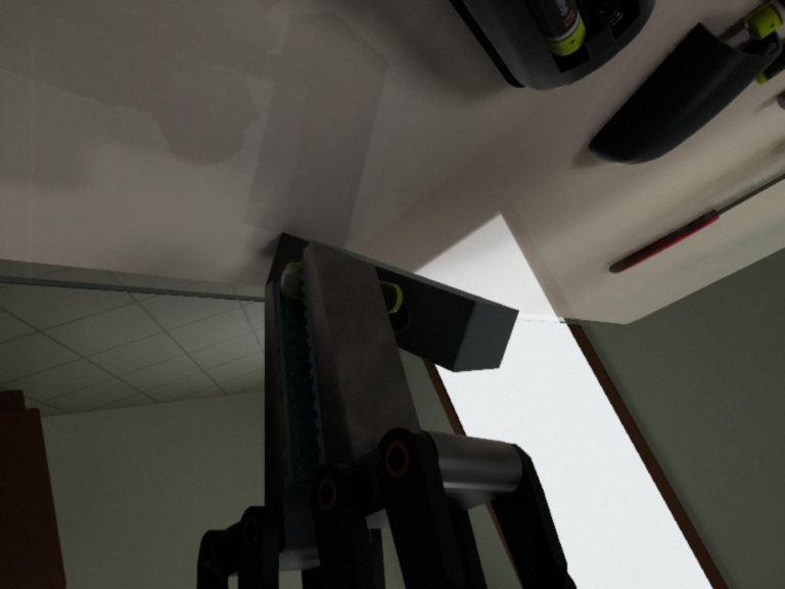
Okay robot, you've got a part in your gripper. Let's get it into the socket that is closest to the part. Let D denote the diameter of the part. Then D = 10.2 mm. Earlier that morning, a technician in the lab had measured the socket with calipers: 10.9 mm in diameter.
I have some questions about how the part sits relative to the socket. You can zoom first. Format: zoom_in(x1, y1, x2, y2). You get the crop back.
zoom_in(330, 220, 460, 350)
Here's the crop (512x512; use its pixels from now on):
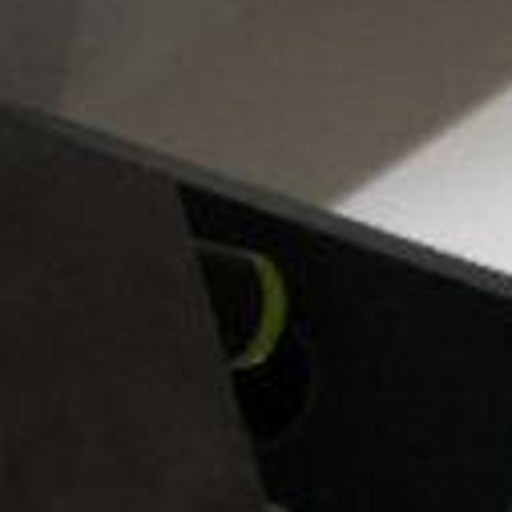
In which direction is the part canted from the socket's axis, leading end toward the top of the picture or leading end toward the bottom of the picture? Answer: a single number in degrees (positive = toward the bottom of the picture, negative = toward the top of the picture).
1
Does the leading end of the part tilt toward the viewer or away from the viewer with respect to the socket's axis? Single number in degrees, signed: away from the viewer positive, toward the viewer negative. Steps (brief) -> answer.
Leading end at (246, 311)
10 mm back along its center line: (165, 296)
If it were straight, that would be at (183, 301)
The difference has a component of 20.3 px away from the viewer
At about 9.82 px/mm, that's 20.3 / 9.82 = 2.1 mm
Its back end leans asin(2.1 / 10) = 12° that way, so its leading end points toward the viewer
Final answer: -12
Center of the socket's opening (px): (256, 380)
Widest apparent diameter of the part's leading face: 116 px
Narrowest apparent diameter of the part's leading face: 83 px
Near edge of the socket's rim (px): (309, 388)
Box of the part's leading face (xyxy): [204, 253, 289, 369]
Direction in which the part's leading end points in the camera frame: [0.69, 0.13, 0.72]
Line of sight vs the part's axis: 44°
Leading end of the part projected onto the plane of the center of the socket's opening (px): (265, 314)
